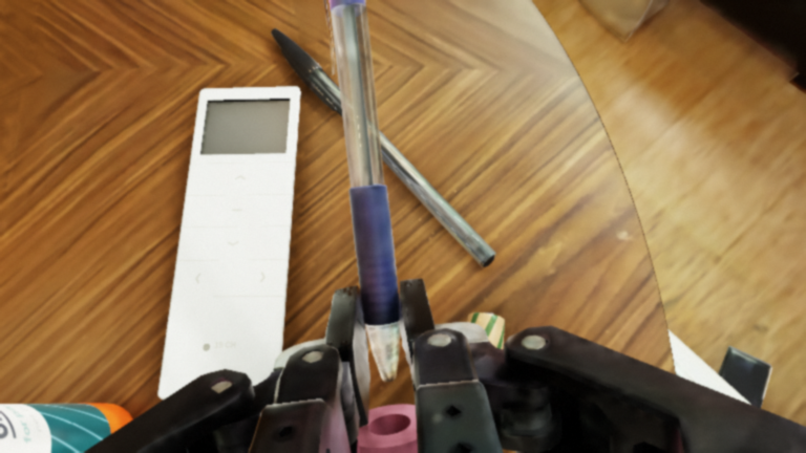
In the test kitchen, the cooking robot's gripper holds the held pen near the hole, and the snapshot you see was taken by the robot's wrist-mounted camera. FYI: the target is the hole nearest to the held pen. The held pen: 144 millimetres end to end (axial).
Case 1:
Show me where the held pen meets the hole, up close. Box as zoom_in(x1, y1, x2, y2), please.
zoom_in(260, 183, 530, 453)
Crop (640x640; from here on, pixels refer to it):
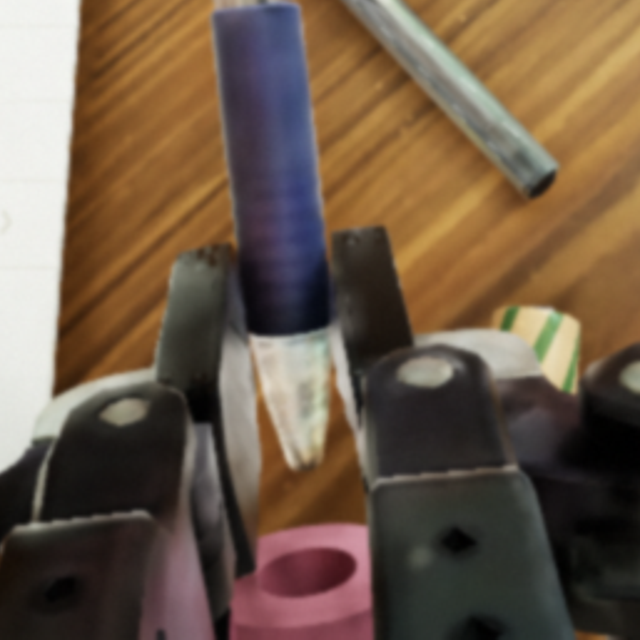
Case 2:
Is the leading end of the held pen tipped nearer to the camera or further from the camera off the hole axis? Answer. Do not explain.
further
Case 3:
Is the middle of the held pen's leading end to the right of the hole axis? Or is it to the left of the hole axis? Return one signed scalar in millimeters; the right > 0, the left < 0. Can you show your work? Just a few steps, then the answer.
Leading end at (306, 467), hole at (306, 571)
Gap along the axis ≈ 11.0 mm
Pushed straight in, it lands at (317, 552)
Its miss has a component of 13.2 px to the right
Scale that way ≈ 8.16 px/mm
Offset = 13.2 / 8.16 = 1.6 mm
Answer: +1.6
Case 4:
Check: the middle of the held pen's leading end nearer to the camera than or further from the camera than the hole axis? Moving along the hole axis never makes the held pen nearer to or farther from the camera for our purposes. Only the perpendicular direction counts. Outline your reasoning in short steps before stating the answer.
Leading end at (306, 467), hole at (306, 571)
Gap along the axis ≈ 11.0 mm
Pushed straight in, it lands at (317, 552)
Its miss has a component of 17.3 px further from the camera
Scale that way ≈ 3.51 px/mm
Offset = 17.3 / 3.51 = 4.9 mm
Answer: further
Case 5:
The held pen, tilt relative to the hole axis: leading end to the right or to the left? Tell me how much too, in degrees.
1 degree left
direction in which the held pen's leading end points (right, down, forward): [0.10, 0.98, 0.16]
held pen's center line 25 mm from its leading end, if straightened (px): (279, 270)
